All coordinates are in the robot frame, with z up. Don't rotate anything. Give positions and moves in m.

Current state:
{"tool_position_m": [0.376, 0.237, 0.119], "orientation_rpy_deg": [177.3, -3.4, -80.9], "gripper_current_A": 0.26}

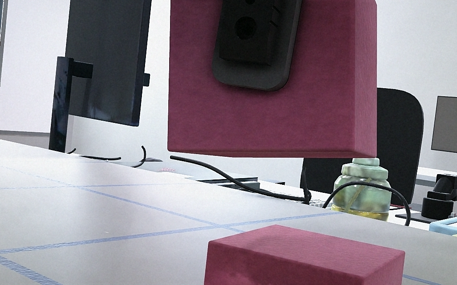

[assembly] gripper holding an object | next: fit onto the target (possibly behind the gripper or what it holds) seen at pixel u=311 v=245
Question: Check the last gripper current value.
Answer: 0.26 A

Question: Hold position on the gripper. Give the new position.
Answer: [0.376, 0.237, 0.119]
